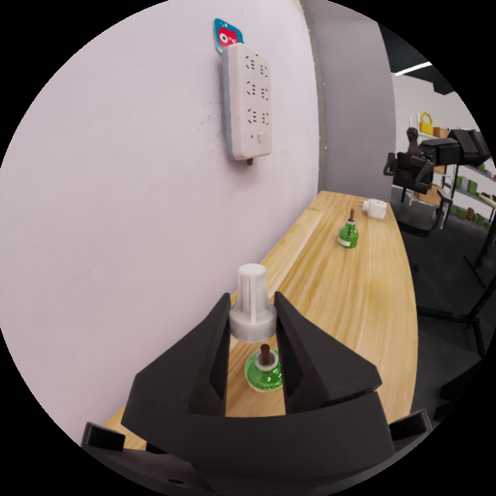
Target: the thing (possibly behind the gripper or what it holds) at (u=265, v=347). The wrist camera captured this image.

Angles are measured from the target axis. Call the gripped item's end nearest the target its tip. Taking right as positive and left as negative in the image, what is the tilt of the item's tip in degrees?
-6°

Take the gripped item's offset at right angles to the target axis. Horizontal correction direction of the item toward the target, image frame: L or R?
R

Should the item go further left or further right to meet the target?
right

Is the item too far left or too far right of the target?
left

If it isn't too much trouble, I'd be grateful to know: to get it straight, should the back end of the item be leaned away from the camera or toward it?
Toward

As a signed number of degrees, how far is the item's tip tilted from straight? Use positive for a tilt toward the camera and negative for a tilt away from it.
+20°
